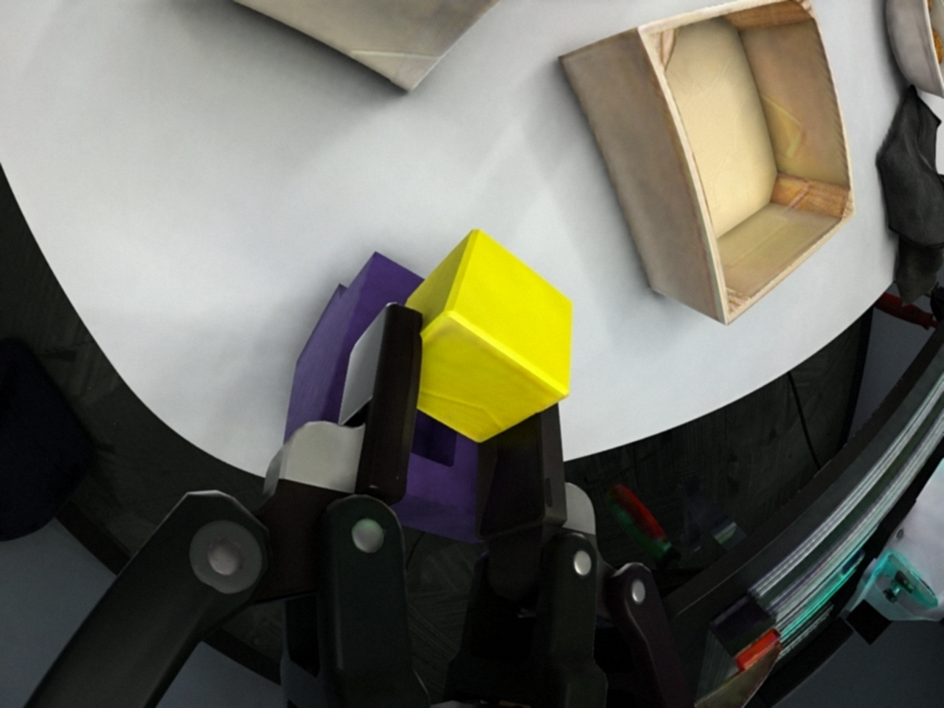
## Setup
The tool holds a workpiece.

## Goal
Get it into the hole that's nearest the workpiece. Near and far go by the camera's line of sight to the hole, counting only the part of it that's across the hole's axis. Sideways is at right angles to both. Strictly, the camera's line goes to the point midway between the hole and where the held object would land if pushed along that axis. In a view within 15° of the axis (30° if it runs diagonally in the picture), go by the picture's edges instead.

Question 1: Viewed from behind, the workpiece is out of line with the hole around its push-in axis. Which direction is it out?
Clockwise
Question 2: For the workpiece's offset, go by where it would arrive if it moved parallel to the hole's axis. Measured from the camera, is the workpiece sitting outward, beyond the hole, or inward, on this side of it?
Inward
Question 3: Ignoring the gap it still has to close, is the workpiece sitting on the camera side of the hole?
Yes
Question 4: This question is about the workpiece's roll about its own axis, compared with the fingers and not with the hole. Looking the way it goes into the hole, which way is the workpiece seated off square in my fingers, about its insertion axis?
Clockwise
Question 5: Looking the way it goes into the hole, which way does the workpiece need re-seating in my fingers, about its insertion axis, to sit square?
Counterclockwise
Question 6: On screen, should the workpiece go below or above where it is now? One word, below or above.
below
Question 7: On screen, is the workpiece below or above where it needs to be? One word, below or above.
above
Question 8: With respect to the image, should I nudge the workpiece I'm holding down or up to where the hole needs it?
down
